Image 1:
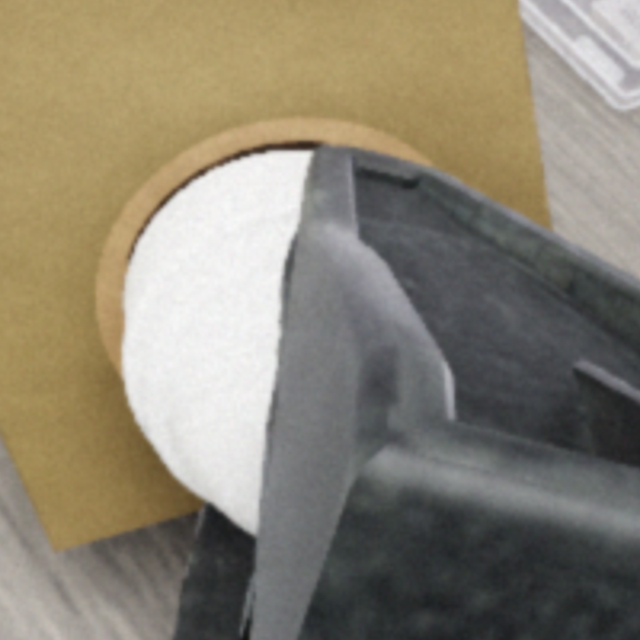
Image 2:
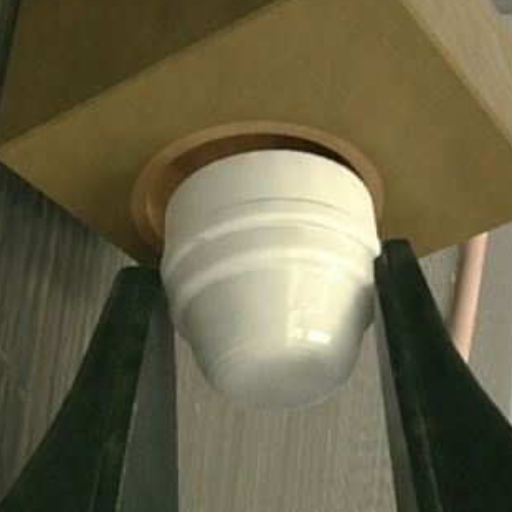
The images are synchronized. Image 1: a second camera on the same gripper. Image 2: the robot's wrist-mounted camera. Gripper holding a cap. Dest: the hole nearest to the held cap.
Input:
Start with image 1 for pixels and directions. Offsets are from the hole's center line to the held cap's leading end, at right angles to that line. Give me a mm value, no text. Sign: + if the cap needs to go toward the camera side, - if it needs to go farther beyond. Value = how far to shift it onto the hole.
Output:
-3
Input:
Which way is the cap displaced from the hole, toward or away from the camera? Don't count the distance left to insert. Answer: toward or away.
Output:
toward
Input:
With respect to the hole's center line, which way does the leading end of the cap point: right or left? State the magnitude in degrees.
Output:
Left, 1°
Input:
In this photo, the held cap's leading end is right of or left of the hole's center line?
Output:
Left
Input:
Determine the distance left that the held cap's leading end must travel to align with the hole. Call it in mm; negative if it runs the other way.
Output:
-1
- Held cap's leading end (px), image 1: [286, 293]
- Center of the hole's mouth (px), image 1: [293, 294]
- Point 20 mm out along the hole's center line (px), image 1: [321, 402]
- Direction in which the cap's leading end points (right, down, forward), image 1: [-0.22, -0.49, 0.84]
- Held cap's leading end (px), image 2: [269, 216]
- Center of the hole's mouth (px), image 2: [258, 207]
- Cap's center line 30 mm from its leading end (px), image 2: [279, 384]
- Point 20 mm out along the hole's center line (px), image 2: [261, 309]
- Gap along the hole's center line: 4 mm
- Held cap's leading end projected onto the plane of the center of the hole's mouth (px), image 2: [268, 199]
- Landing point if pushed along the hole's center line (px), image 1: [281, 276]
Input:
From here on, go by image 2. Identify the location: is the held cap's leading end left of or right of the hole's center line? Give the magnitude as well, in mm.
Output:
Right, 2 mm
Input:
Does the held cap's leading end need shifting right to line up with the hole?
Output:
No
